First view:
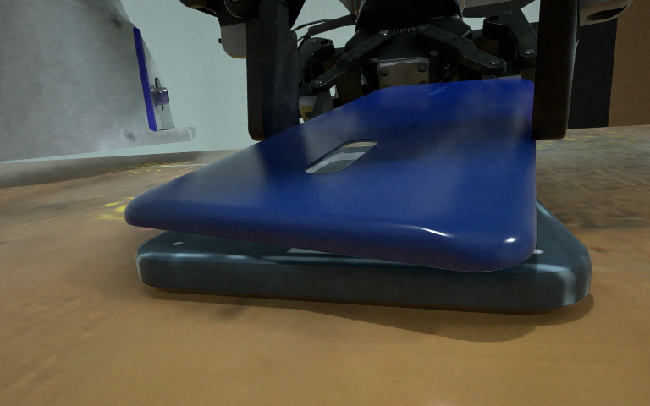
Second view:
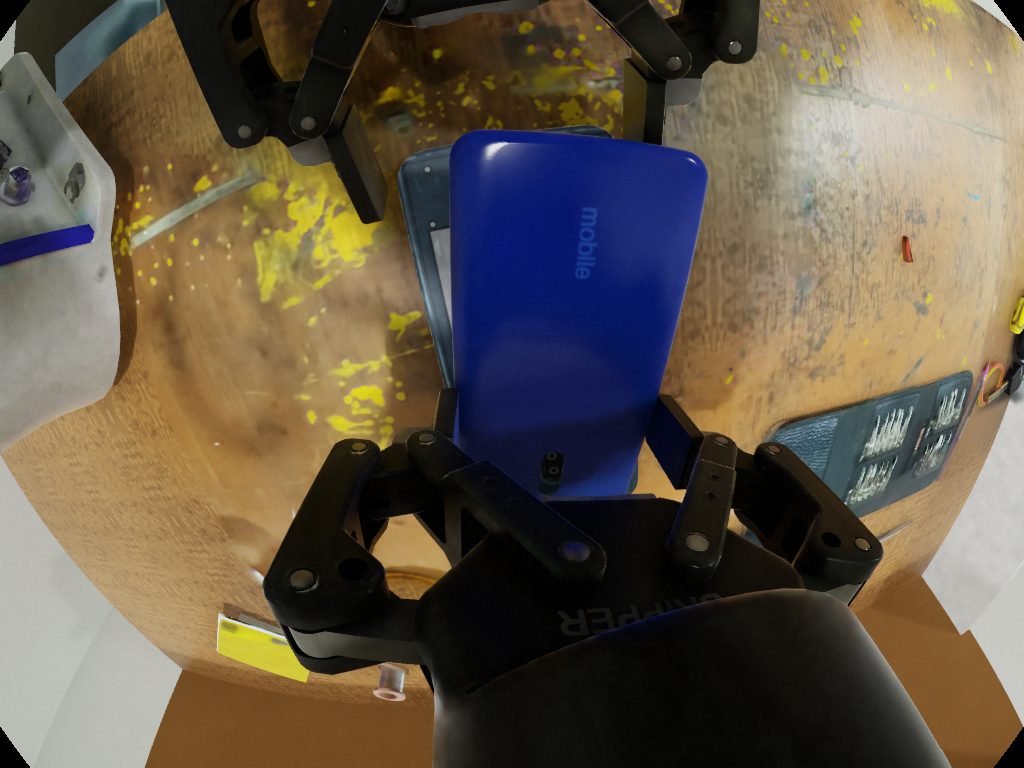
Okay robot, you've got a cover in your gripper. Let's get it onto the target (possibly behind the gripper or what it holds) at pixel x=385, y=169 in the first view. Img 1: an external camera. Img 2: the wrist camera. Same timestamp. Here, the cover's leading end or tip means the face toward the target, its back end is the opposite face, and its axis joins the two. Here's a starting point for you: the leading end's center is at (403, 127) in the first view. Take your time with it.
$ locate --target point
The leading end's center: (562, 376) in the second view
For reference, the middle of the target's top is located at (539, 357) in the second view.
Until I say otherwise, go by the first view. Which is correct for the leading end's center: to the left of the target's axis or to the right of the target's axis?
right
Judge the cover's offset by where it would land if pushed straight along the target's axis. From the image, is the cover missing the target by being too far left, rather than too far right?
No
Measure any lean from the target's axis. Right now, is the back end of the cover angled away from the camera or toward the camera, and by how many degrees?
Toward the camera, 8 degrees
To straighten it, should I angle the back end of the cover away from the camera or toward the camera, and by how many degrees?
Away from the camera, 8 degrees
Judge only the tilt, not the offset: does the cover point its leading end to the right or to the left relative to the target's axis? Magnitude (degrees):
right, 1 degree
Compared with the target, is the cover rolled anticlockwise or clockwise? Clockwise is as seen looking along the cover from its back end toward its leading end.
clockwise
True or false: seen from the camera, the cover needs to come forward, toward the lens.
False
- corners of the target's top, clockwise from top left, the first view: (104, 256), (335, 147), (480, 139), (624, 275)
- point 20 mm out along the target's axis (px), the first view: (382, 112)
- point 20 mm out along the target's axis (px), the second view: (543, 380)
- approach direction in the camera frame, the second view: [-0.02, -0.46, 0.89]
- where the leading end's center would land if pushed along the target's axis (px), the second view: (557, 359)
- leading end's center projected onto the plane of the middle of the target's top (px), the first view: (404, 169)
